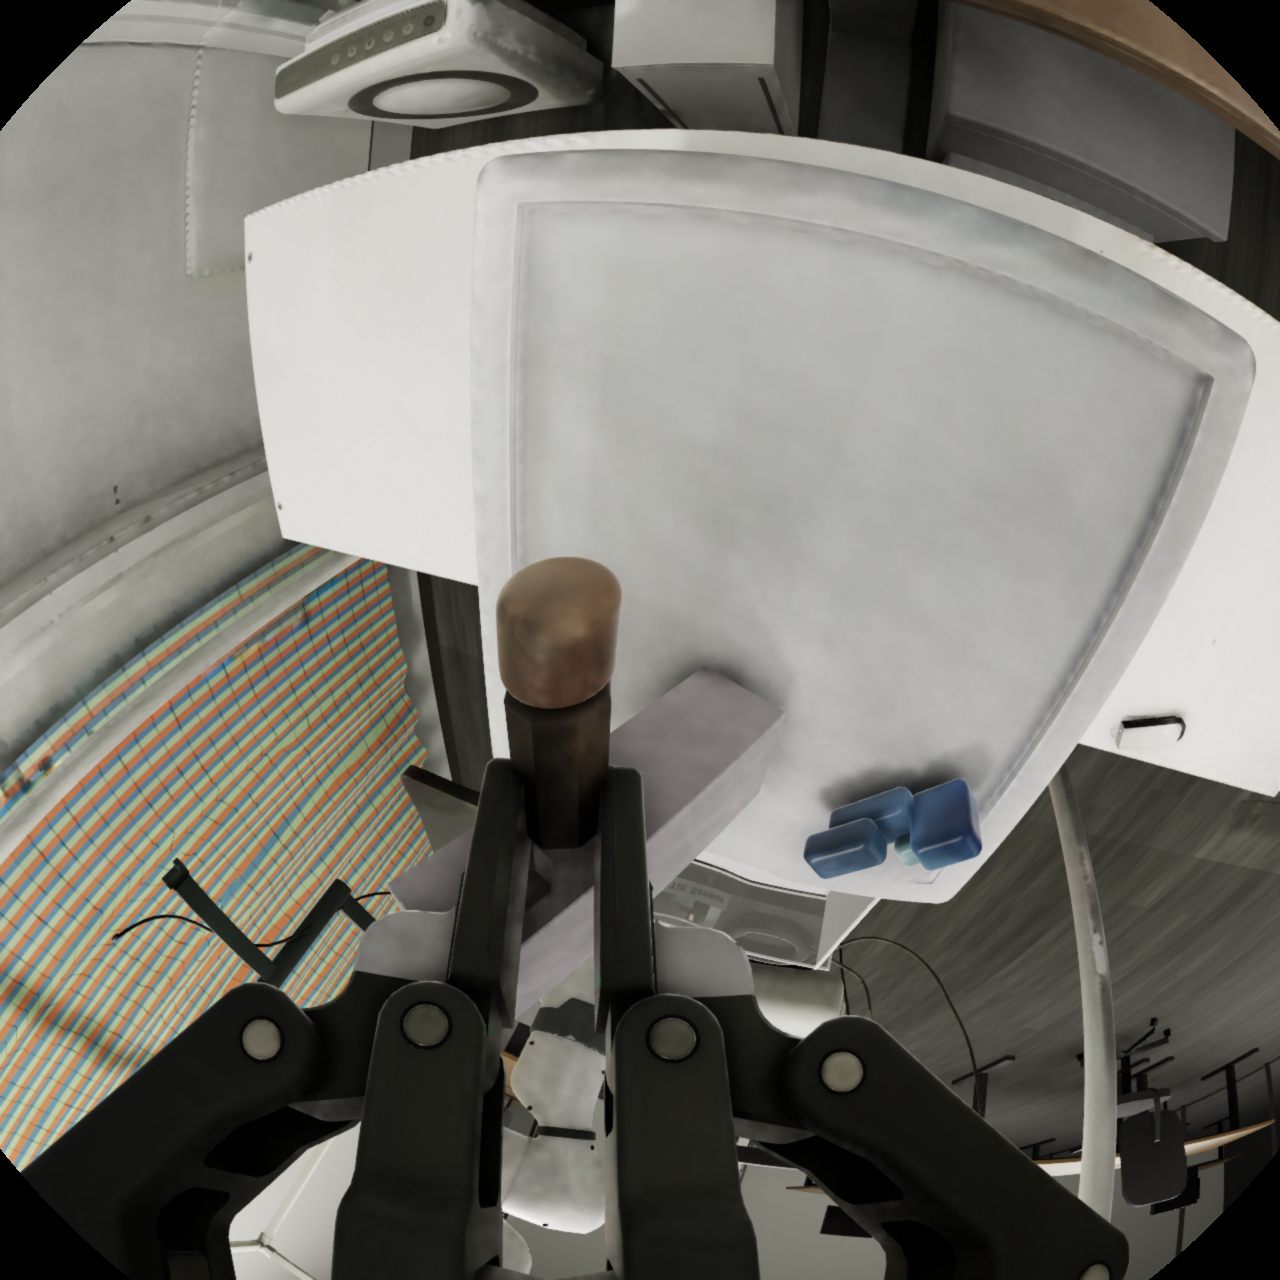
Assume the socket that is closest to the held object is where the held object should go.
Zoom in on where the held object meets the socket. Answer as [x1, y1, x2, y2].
[280, 480, 850, 1050]
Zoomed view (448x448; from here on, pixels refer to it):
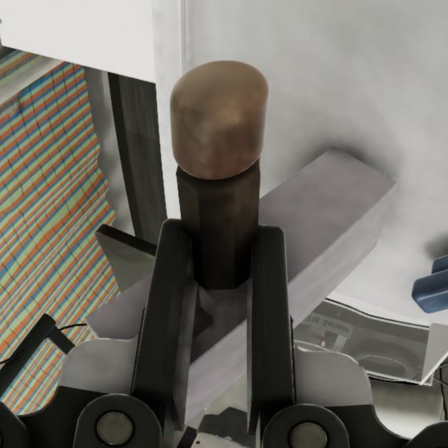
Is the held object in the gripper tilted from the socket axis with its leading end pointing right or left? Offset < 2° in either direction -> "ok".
ok
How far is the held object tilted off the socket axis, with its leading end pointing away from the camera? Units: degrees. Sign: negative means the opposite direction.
0
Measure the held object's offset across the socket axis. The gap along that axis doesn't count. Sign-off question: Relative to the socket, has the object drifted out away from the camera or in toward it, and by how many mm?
Out away from the camera, 4 mm
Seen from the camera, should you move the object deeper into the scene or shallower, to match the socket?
Shallower
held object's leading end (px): (223, 267)
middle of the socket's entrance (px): (180, 311)
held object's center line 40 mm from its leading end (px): (214, 117)
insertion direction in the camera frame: [-0.07, 0.81, 0.58]
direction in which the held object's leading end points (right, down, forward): [-0.06, 0.81, 0.58]
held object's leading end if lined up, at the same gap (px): (175, 287)
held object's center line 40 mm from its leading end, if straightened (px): (219, 117)
